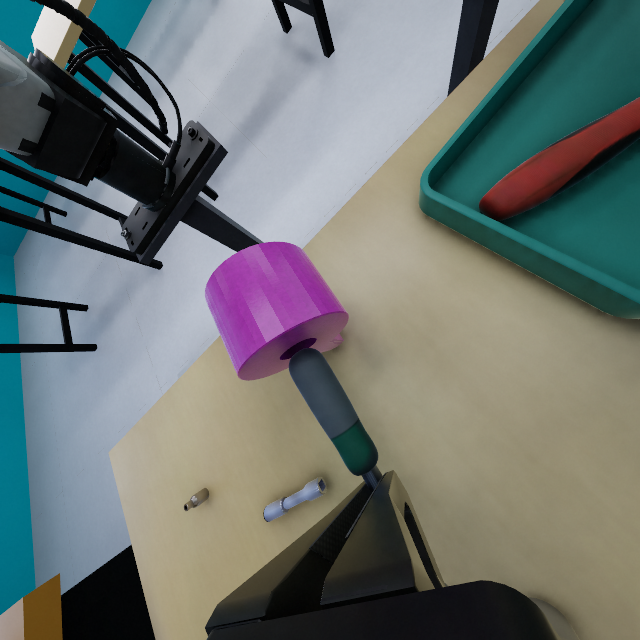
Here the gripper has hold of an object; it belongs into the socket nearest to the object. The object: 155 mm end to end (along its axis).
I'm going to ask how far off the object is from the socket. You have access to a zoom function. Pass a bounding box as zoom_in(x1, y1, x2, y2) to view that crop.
zoom_in(220, 290, 400, 470)
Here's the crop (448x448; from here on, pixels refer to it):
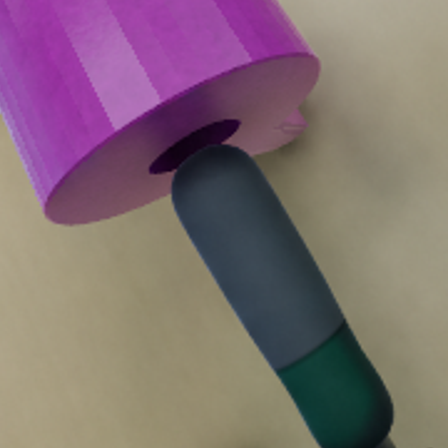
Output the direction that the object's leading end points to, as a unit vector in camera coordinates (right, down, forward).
[-0.52, -0.80, 0.30]
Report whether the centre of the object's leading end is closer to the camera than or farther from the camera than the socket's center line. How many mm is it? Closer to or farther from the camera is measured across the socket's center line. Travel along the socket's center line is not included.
Unclear from this view: somewhere between 9.0 mm closer and 1.0 mm farther. A closer look or another angle would help.
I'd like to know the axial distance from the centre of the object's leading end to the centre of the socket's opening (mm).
2.1
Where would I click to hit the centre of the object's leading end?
(197, 153)
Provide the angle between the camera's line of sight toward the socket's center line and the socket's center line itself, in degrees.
75
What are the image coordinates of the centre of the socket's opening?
(196, 147)
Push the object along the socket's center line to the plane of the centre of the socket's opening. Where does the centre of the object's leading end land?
(193, 146)
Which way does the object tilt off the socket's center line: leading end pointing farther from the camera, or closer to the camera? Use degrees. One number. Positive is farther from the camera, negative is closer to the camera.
-1
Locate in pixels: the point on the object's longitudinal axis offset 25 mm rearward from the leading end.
(251, 246)
